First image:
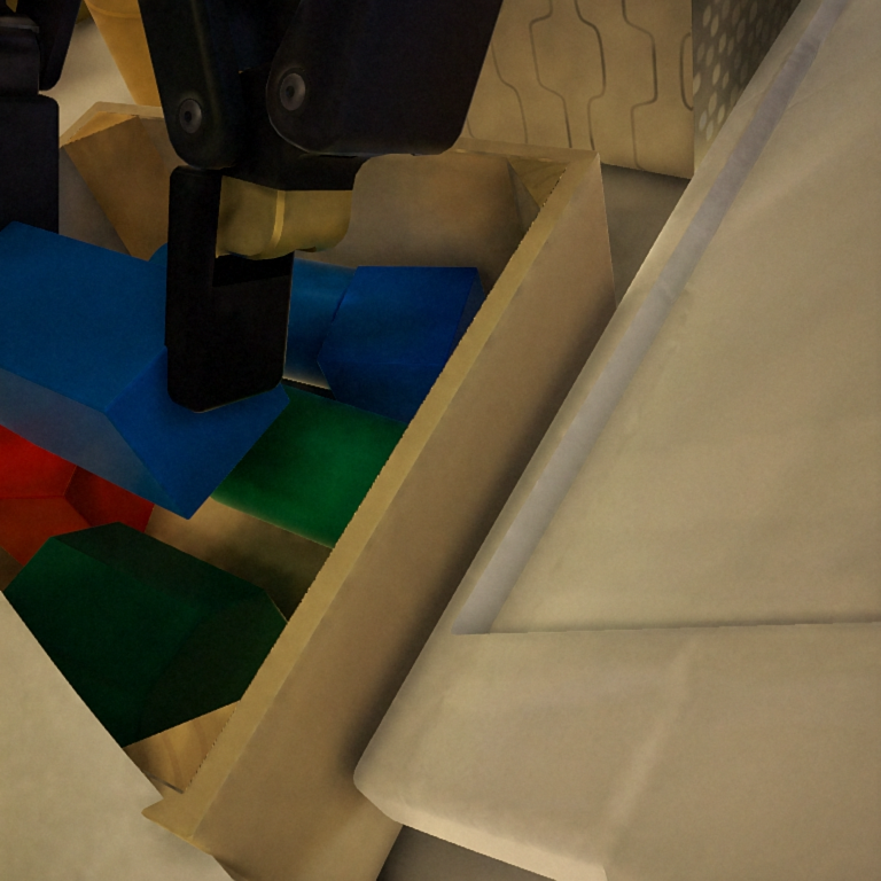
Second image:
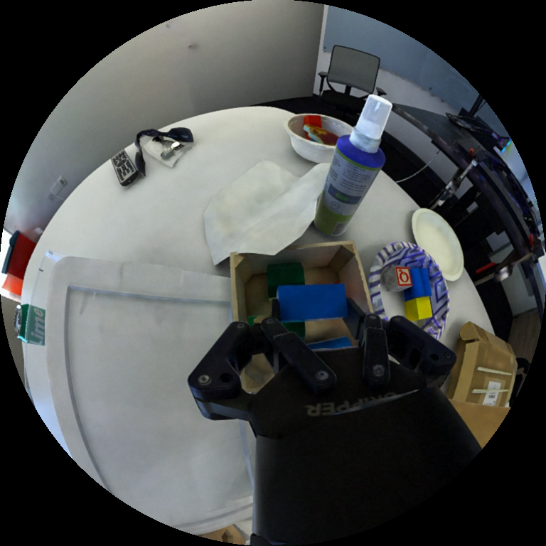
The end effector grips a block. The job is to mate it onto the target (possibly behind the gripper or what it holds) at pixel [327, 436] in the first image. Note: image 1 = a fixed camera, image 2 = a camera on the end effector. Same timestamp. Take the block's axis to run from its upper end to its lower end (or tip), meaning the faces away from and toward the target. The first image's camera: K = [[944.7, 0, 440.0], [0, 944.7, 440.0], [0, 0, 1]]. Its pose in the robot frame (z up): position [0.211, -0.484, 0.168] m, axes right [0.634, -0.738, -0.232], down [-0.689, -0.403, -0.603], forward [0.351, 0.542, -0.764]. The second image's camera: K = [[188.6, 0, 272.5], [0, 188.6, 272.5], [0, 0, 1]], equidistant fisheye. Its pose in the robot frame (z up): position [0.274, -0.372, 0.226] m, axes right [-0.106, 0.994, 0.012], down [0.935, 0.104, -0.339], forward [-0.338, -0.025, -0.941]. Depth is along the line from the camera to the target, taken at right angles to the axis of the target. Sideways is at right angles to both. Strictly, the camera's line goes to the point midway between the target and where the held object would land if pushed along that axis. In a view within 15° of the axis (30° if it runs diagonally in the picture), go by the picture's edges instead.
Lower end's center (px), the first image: [134, 413]
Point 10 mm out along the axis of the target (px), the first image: [310, 404]
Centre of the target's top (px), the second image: [276, 326]
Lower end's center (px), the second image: [307, 306]
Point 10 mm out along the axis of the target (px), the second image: [277, 326]
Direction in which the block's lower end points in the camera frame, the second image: [-0.03, 0.32, 0.95]
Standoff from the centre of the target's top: 13.6 mm
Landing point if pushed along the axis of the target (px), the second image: [304, 308]
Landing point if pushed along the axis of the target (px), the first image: [166, 455]

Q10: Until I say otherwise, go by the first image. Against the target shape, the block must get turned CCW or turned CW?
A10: CCW

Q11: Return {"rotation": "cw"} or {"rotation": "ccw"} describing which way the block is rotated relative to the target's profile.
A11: {"rotation": "cw"}

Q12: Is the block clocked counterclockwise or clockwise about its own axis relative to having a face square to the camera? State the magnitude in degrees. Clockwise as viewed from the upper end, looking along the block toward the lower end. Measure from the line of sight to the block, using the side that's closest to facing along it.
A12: Counterclockwise, 20 degrees

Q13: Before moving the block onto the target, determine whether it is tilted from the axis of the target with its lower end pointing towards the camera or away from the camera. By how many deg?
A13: Towards, 1 degree

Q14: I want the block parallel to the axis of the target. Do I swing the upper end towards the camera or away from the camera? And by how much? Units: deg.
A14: Towards, 1 degree

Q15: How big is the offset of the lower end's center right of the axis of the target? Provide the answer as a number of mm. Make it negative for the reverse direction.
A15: -28.3

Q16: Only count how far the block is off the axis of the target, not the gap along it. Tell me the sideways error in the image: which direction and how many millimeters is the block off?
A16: Left, 28.3 mm

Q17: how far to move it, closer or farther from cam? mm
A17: closer, 19.6 mm

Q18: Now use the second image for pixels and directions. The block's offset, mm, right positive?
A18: 29.2 mm

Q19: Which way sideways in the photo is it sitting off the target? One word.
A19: right
